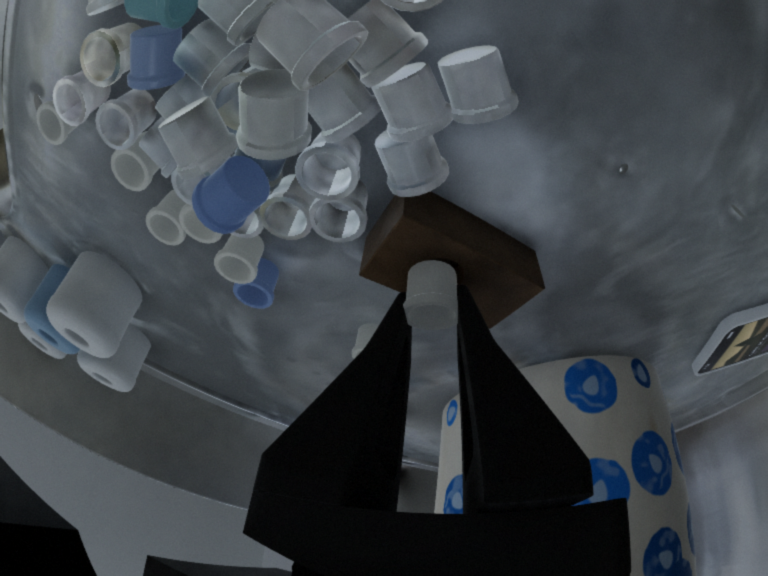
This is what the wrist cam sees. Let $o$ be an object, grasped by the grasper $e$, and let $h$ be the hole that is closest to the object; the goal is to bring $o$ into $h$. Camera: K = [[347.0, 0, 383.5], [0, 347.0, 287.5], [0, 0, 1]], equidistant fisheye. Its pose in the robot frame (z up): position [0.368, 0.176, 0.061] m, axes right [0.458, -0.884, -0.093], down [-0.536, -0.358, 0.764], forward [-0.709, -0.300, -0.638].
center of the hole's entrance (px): (439, 276)
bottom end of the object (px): (432, 274)
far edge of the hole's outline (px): (439, 292)
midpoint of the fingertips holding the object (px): (433, 299)
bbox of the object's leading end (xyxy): [408, 259, 456, 287]
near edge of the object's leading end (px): (431, 259)
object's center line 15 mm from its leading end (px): (431, 311)
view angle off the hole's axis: 48°
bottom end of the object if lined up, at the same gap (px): (439, 281)
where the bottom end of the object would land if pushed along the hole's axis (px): (432, 268)

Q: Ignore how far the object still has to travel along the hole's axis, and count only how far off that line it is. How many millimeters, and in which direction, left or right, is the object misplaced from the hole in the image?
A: 2.5 mm, left

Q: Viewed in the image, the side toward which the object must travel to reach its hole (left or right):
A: Right

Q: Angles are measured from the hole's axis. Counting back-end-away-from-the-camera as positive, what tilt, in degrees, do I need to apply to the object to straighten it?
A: -7 degrees

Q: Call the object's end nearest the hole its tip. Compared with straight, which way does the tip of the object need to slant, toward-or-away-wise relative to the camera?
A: Away from the camera

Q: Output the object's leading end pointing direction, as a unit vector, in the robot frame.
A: [0.10, 0.07, -0.99]

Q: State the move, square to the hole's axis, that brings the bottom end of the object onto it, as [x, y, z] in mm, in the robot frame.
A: [-1.7, -4.2, 0.0]

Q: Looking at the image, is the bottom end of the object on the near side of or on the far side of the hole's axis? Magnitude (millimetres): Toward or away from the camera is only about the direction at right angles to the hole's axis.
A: near side, 3.8 mm

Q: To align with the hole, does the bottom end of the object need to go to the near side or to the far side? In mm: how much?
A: far side, 3.8 mm
